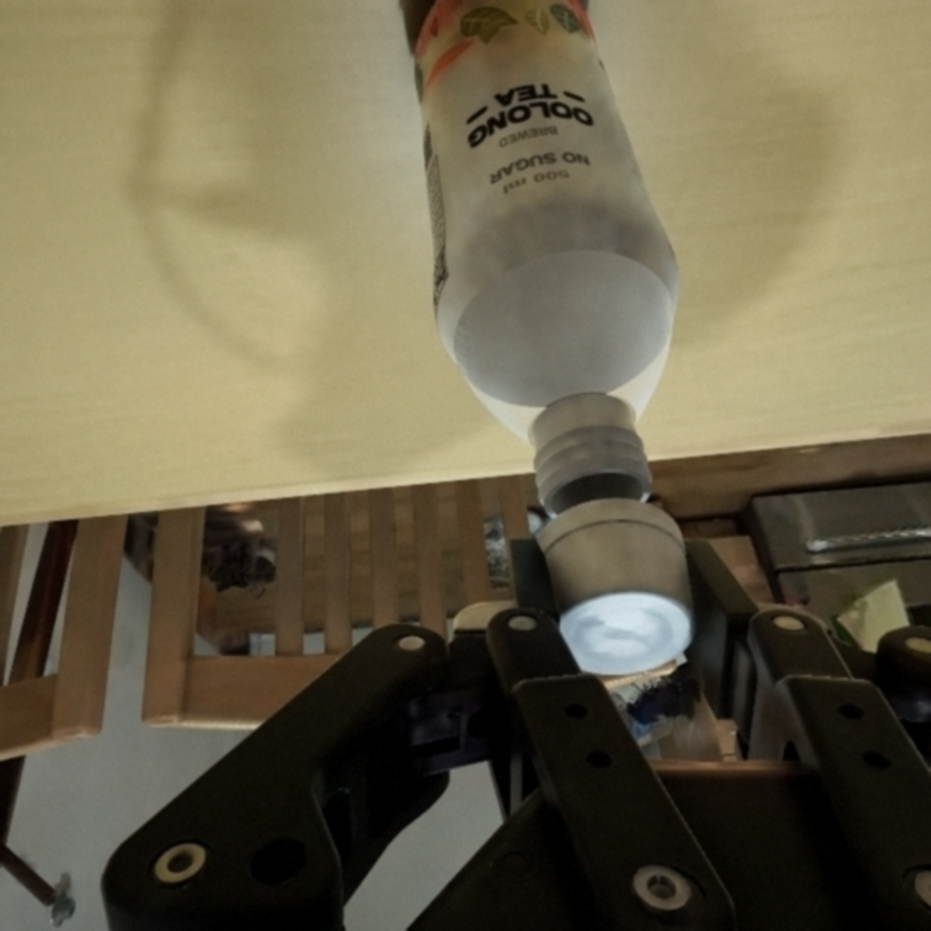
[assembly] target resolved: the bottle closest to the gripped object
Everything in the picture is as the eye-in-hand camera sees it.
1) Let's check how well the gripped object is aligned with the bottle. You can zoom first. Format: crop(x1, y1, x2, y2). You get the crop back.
crop(420, 400, 740, 720)
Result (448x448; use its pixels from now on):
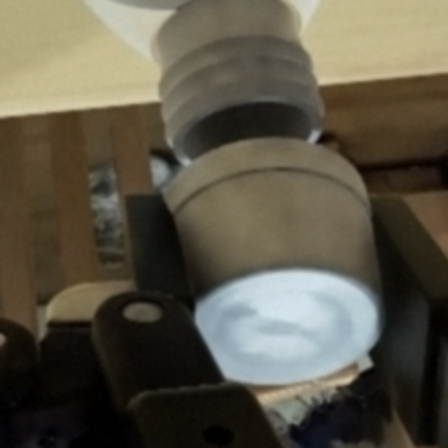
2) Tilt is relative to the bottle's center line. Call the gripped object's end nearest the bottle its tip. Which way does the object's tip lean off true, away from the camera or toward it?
Away
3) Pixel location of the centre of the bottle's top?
[247, 137]
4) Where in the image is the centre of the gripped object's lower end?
[261, 209]
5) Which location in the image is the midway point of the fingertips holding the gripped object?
[257, 250]
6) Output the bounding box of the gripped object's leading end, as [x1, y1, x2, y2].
[159, 136, 366, 273]
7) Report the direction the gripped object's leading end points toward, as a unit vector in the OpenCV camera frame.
[0.01, -0.66, 0.75]
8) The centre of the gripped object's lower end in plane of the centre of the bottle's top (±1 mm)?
no
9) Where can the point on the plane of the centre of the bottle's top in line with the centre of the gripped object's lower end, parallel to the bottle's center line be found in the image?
[246, 140]
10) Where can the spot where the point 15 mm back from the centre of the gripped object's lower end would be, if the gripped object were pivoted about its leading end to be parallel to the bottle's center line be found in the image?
[280, 297]
